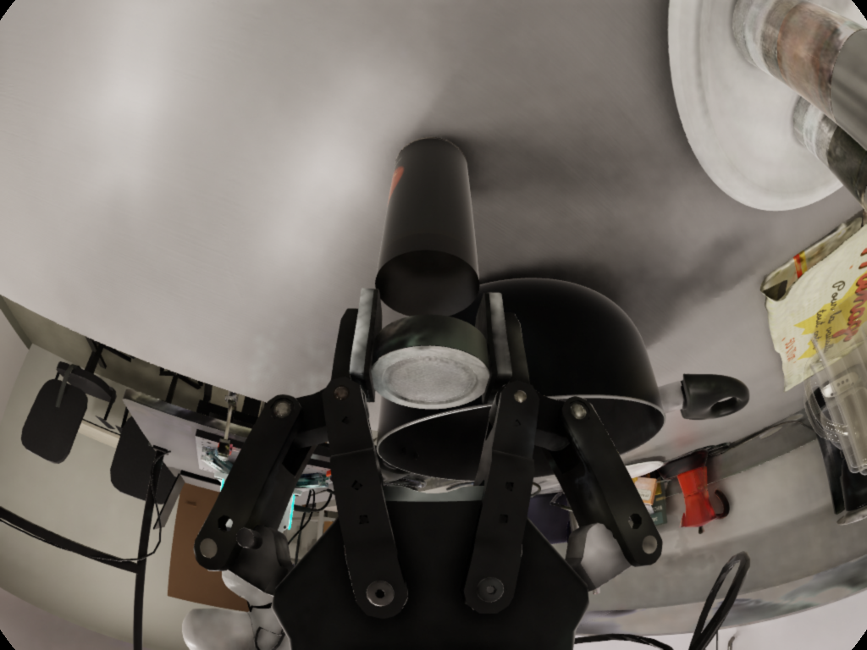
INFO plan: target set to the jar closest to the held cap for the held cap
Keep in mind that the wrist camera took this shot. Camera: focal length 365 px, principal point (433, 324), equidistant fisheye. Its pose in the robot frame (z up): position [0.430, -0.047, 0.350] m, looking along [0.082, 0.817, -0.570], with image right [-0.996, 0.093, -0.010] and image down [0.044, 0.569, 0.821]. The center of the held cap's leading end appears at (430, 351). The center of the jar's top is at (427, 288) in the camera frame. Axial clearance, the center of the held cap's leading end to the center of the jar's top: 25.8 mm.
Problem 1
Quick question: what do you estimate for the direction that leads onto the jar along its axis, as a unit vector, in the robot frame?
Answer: [0.00, 0.00, -1.00]

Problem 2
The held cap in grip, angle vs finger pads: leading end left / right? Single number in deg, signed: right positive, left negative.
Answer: 1

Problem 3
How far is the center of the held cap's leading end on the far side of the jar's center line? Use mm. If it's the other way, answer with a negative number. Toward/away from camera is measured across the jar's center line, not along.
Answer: 4

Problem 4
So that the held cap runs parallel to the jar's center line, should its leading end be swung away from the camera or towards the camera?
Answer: Towards

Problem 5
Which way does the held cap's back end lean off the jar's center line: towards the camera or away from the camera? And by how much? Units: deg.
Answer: Towards, 4°

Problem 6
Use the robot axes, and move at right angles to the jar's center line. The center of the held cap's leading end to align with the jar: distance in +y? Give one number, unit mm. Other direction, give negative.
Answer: -4

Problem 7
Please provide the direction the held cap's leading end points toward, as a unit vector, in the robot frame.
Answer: [0.00, 0.07, -1.00]
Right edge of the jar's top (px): (479, 289)
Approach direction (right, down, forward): [0.01, -0.82, 0.57]
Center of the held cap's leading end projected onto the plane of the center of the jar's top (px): (431, 294)
